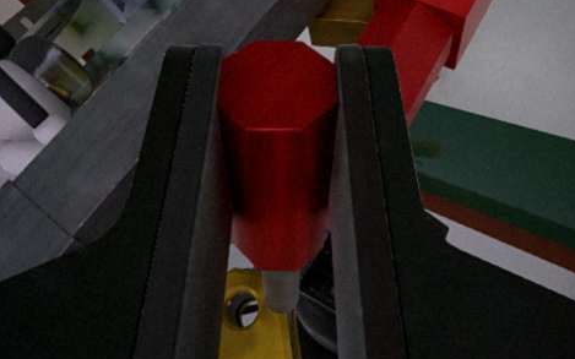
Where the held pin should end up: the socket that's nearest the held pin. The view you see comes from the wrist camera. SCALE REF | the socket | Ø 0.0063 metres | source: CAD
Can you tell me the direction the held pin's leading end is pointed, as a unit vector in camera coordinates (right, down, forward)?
[-0.01, 0.64, 0.77]

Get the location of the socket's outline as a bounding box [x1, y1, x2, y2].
[222, 289, 257, 327]

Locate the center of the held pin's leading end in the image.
(281, 301)

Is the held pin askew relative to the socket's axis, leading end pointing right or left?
left

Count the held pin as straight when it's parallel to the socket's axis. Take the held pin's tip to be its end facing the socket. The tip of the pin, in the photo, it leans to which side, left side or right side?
left

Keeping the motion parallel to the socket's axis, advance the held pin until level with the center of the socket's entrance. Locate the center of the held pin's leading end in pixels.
(283, 304)

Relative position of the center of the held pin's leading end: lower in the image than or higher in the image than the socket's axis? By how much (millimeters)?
0.6 mm higher

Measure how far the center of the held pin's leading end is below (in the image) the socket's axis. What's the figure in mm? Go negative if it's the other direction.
-0.6

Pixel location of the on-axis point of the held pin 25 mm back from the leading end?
(279, 234)

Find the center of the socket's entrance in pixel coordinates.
(240, 308)

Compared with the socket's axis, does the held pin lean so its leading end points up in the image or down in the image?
down

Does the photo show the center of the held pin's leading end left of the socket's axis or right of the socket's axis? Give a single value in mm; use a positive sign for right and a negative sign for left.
8.0

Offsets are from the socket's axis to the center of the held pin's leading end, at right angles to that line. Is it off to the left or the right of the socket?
right

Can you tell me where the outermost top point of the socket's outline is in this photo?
(241, 289)

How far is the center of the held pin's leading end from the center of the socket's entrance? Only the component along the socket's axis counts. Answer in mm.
2.7 mm
